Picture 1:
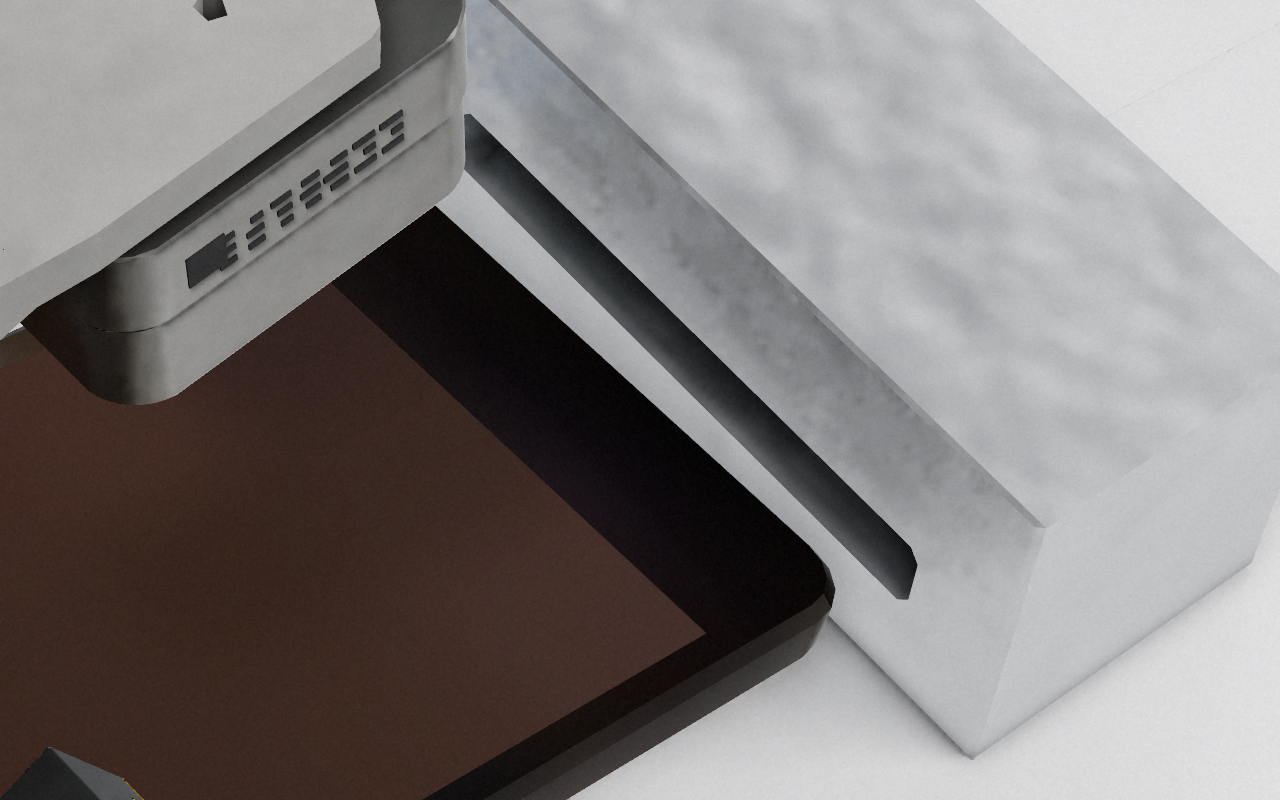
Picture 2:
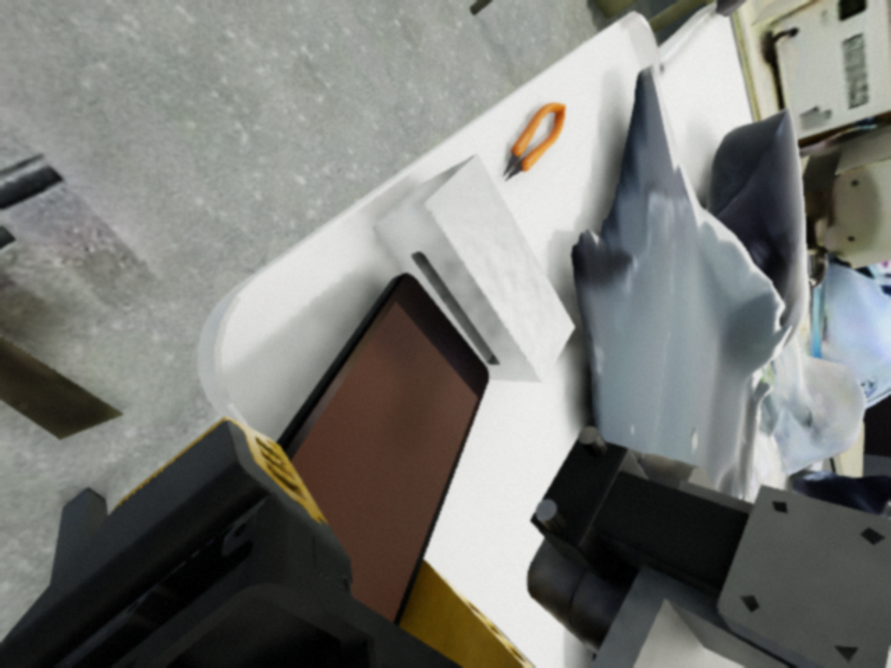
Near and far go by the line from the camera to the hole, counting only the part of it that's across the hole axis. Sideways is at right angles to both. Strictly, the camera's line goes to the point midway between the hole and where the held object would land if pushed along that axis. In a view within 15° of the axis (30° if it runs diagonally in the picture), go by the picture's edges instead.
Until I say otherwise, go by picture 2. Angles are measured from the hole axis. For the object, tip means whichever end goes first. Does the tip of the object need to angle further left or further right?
Further right

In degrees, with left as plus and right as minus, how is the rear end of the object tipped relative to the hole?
-8.8°

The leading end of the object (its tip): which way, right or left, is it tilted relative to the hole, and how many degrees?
Left, 8.8°

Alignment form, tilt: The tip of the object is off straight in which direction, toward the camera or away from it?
The tip is off straight by 10.2° away from the camera.
